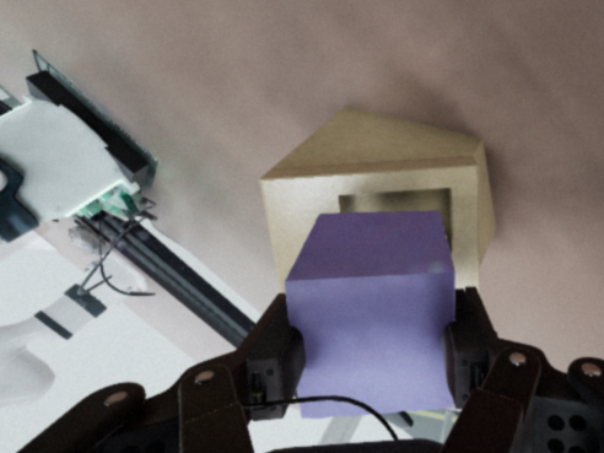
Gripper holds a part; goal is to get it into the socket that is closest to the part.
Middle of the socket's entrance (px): [398, 240]
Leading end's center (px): [381, 262]
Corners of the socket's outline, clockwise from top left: [337, 194], [451, 187], [455, 282], [350, 289]
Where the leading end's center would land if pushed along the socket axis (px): [384, 237]
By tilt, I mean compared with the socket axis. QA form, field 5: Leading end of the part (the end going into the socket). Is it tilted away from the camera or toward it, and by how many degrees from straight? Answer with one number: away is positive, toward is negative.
2°
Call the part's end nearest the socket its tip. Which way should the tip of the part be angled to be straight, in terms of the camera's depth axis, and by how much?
Toward the camera, 2°
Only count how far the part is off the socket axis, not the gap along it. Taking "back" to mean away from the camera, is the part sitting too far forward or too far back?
too far forward
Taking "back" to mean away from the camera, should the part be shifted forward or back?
back
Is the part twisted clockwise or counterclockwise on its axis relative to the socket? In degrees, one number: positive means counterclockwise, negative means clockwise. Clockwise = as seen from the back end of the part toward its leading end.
-3
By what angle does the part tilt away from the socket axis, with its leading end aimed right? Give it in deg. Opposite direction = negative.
-1
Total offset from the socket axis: 0.0085 m
